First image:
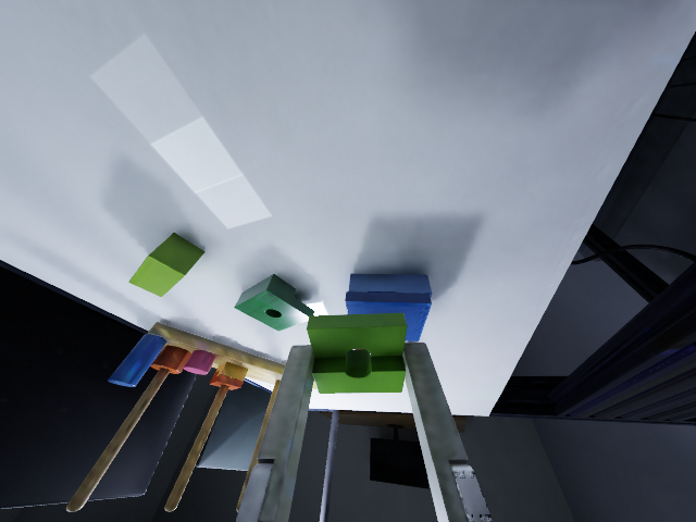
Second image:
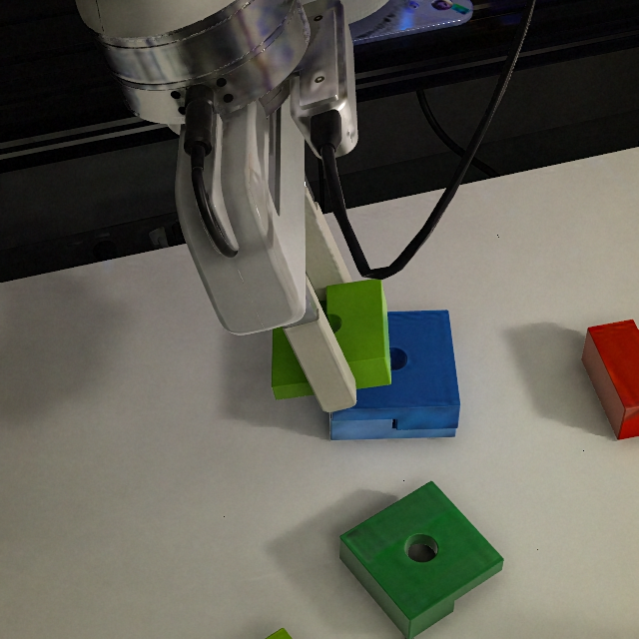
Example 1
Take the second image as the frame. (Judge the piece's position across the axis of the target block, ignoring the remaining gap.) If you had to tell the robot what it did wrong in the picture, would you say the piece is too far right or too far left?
I'd say it's too far left.
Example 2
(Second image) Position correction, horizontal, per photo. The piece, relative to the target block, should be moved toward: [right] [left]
Right
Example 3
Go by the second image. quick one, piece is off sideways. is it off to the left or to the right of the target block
to the left
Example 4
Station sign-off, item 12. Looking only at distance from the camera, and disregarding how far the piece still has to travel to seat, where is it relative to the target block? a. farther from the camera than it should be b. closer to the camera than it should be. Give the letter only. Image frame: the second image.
b
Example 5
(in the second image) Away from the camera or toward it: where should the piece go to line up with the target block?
Away from it
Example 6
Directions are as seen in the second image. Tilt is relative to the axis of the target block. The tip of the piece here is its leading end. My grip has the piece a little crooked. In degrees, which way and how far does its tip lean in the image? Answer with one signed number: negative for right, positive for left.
-11°
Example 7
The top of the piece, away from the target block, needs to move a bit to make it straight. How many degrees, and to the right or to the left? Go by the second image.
11° to the right
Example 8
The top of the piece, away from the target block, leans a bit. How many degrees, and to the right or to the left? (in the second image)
11° to the left
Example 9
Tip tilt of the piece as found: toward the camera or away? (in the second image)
As found, the tip is tilted 5° toward the camera.
